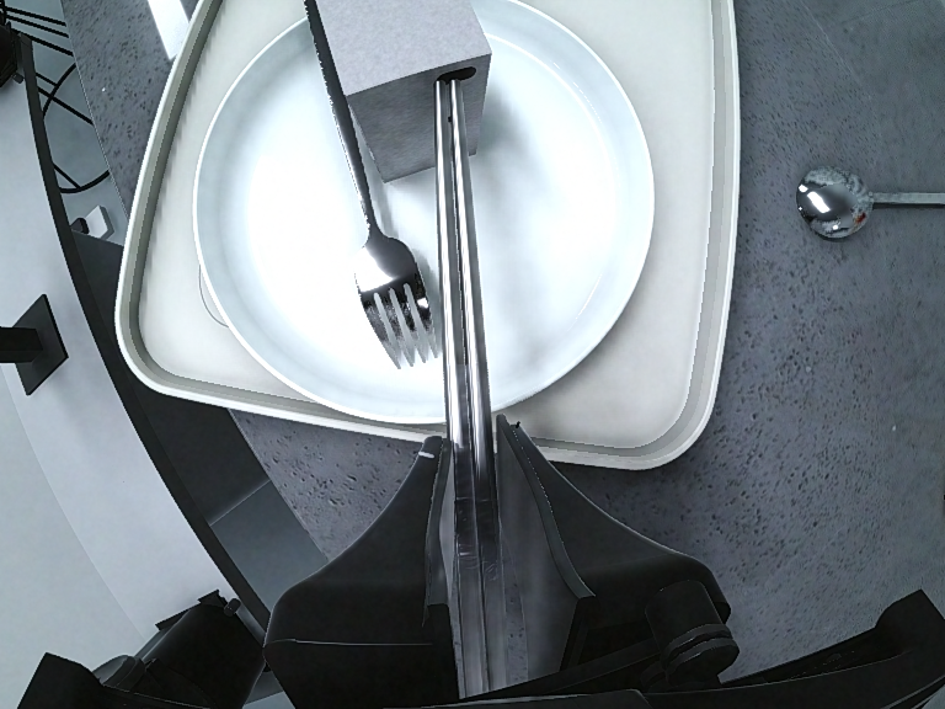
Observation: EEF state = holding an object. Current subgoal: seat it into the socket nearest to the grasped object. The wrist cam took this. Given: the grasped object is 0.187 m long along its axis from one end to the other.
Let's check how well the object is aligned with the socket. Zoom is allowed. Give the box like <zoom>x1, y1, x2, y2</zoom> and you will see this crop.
<zoom>360, 20, 520, 180</zoom>
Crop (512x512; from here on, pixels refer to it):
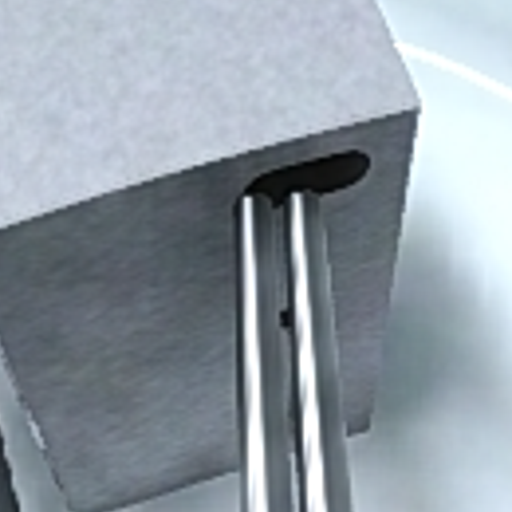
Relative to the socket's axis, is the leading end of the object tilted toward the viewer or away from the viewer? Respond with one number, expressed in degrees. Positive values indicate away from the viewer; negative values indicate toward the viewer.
2
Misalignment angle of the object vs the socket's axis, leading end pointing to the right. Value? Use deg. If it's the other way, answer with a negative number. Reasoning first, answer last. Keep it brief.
Leading end at (277, 197)
20 mm back along its center line: (290, 413)
If it were straight, that would be at (355, 401)
The difference has a component of 65.1 px to the left
At about 12.62 px/mm, that's 65.1 / 12.62 = 5.2 mm
Its tail end leans asin(5.2 / 20) = 15° that way, so its leading end points to the right
Answer: 15
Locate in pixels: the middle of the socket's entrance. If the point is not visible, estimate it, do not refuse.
(306, 180)
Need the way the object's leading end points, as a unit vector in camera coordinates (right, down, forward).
[-0.06, -1.00, -0.06]
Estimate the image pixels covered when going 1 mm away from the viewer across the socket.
5.3
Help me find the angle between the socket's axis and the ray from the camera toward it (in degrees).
62°
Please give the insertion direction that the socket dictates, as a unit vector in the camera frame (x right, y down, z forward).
[-0.32, -0.94, -0.06]
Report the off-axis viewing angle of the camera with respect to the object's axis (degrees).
62°
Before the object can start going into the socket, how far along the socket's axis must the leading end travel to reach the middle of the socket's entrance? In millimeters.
1.7 mm
